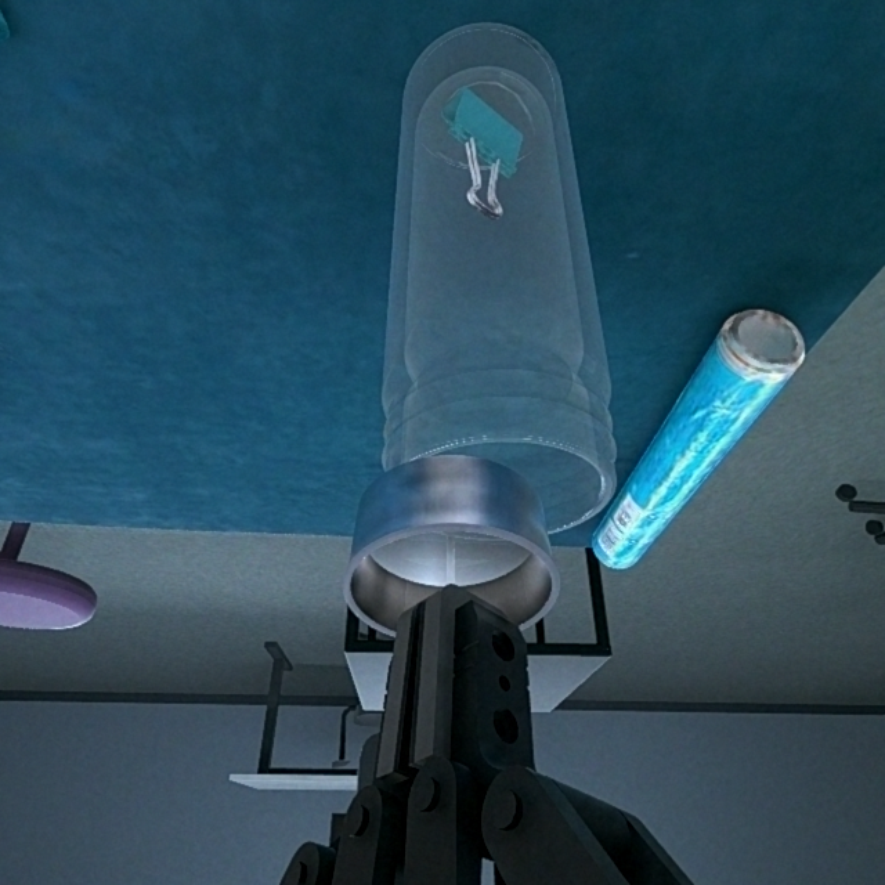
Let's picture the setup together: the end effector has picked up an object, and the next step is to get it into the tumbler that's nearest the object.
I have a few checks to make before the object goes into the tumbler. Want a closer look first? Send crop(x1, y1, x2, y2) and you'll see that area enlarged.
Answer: crop(240, 220, 720, 700)
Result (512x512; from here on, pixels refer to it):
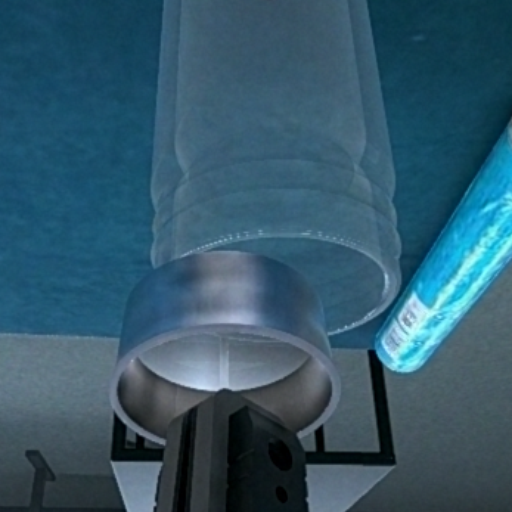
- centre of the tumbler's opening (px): [275, 295]
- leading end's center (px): [223, 319]
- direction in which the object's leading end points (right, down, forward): [0.00, -0.70, 0.71]
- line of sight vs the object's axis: 51.6°
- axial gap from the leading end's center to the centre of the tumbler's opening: 8 mm
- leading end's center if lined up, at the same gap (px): [277, 325]
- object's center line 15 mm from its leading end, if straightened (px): [223, 378]
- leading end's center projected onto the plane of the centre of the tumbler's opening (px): [223, 288]

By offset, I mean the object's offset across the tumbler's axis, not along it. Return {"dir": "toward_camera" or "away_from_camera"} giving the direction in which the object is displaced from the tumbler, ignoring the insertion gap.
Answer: {"dir": "toward_camera"}

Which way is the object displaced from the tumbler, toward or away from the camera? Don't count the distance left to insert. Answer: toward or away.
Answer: toward

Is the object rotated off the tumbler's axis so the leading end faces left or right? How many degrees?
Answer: left, 1.2°

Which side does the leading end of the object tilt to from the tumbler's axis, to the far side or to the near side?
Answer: far side

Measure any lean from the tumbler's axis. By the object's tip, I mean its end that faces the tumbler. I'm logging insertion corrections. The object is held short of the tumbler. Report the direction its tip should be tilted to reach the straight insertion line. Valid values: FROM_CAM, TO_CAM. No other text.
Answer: TO_CAM
